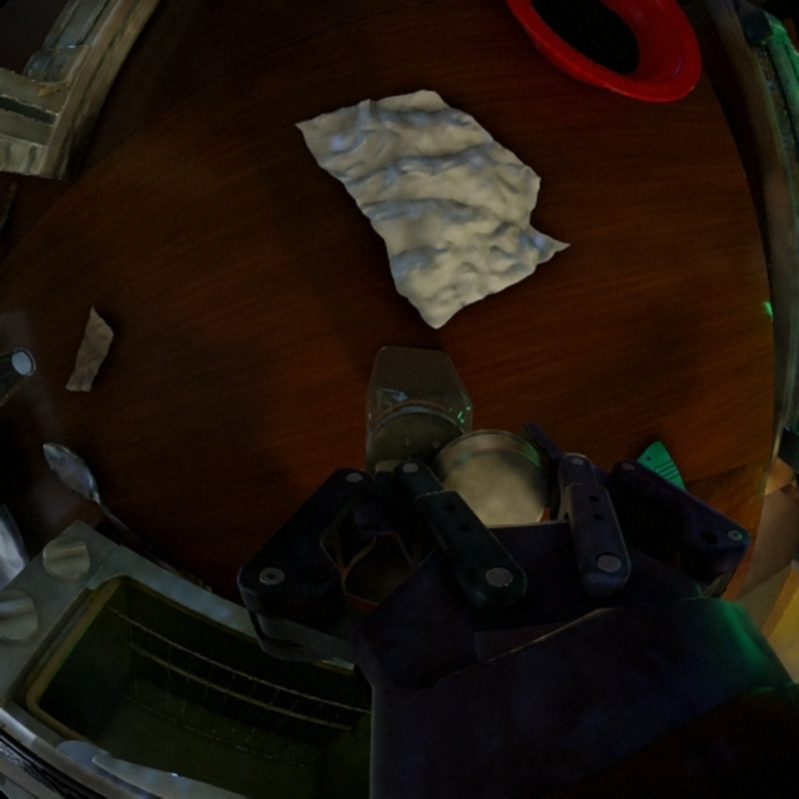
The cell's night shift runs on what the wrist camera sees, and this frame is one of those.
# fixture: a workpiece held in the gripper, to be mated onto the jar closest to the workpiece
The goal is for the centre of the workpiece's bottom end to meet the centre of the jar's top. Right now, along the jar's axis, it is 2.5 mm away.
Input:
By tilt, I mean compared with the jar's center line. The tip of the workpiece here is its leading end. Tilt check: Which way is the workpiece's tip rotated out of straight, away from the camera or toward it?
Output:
The tip is rotated 4° toward the camera.
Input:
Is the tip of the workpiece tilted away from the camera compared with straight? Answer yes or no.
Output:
no
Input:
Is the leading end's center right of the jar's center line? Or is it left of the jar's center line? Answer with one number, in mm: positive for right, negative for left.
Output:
+21.8
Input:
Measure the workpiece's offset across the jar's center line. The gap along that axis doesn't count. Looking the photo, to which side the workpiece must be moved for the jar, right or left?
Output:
Left
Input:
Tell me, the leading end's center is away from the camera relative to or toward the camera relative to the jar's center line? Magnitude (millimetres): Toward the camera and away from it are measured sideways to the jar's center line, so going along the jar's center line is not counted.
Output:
Away, 14.0 mm
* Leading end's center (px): [486, 484]
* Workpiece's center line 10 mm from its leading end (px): [492, 500]
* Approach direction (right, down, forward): [-0.02, -0.30, 0.95]
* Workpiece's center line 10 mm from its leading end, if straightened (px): [492, 498]
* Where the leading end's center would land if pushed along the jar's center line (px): [485, 481]
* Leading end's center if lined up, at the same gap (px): [420, 471]
